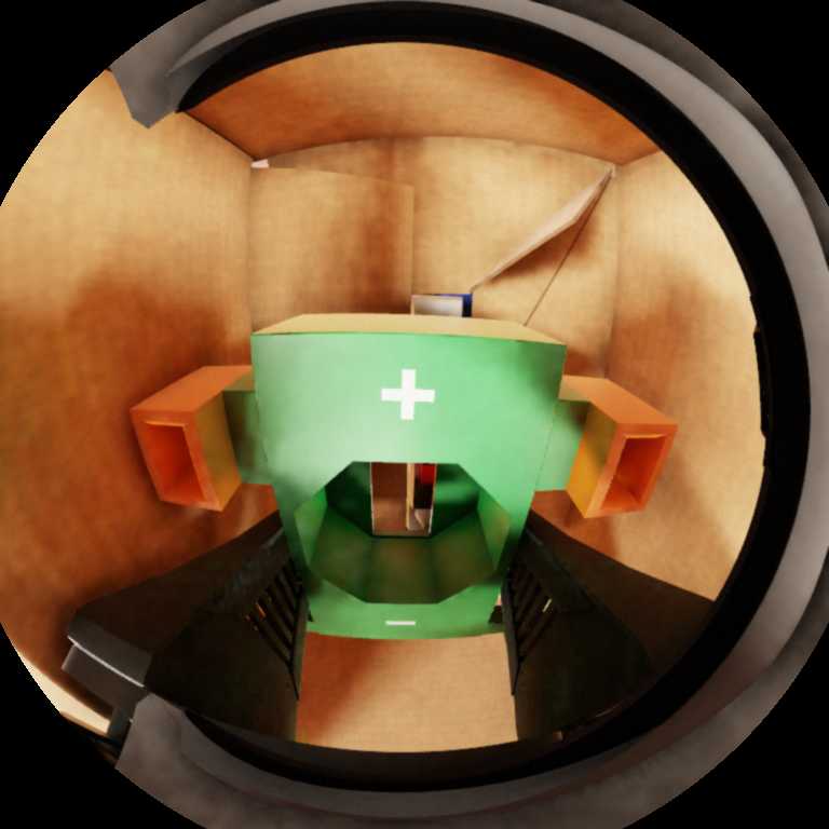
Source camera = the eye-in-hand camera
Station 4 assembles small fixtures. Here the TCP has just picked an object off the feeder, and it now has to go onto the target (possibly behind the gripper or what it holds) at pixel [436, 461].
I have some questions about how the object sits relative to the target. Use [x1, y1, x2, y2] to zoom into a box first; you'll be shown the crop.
[150, 200, 570, 620]
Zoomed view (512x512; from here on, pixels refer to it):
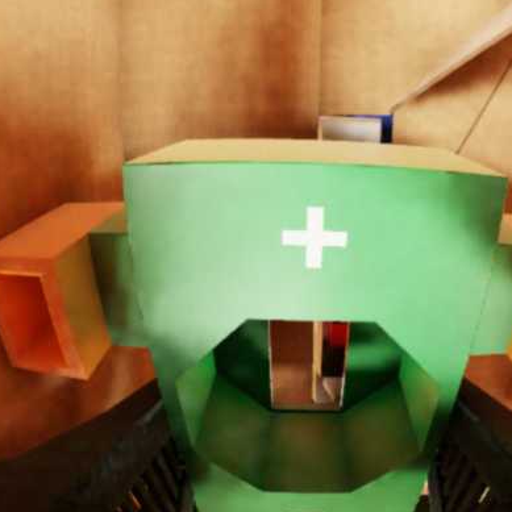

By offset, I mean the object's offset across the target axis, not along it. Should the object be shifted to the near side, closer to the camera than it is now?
Yes

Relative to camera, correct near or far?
Near

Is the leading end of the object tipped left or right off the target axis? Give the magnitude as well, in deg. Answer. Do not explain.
0 degrees

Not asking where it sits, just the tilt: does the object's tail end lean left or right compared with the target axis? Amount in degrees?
0 degrees

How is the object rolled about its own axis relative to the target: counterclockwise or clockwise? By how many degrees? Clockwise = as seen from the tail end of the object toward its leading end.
clockwise, 1 degree

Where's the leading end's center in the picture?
(308, 336)

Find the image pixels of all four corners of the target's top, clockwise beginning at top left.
(322, 243), (384, 245), (369, 378), (318, 378)

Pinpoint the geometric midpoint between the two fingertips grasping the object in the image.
(307, 388)

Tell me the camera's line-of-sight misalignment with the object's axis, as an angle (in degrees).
34 degrees

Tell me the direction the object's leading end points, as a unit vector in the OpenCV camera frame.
[-0.03, -0.40, 0.92]

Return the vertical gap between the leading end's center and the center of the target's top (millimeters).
3.4 mm

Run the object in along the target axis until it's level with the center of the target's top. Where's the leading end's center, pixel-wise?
(308, 329)

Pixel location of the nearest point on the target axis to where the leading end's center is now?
(350, 325)

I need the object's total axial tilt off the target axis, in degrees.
1 degree
